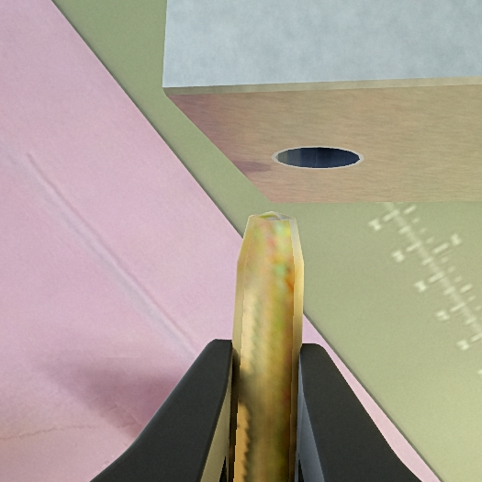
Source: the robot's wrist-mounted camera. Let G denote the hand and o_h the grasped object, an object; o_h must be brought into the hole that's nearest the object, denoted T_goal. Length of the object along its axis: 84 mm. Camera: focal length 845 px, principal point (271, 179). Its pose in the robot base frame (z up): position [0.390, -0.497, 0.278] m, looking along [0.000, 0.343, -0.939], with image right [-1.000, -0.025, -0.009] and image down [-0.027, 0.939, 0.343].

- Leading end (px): (272, 211)
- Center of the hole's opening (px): (317, 158)
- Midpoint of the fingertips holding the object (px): (264, 376)
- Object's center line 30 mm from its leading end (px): (262, 440)
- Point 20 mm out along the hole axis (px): (315, 322)
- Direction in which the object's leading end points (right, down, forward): [0.04, -1.00, -0.08]
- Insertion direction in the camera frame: [0.03, -0.98, 0.21]
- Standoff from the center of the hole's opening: 5.9 mm
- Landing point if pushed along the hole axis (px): (273, 166)
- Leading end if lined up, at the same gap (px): (316, 205)
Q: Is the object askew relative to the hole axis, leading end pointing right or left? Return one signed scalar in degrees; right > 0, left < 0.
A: 1.4
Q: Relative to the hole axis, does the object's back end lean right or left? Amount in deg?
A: Left, 1.4 degrees
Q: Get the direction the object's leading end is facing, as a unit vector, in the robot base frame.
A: [-0.02, -0.96, -0.27]
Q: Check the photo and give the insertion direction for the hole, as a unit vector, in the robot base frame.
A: [0.00, -0.84, -0.54]
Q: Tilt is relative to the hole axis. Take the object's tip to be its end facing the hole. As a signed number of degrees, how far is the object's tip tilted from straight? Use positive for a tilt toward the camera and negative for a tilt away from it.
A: +16.7°
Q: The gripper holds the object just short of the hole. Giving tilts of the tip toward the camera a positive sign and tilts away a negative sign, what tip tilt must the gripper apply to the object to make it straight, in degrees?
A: -16.7°
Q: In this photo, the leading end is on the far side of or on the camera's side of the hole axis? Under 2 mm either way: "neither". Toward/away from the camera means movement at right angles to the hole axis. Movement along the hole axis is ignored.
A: Far side
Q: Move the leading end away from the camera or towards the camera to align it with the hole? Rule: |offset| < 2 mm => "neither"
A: Towards
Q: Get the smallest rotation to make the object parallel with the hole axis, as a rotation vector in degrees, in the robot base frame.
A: [17, -1, 1]
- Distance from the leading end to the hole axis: 7.2 mm
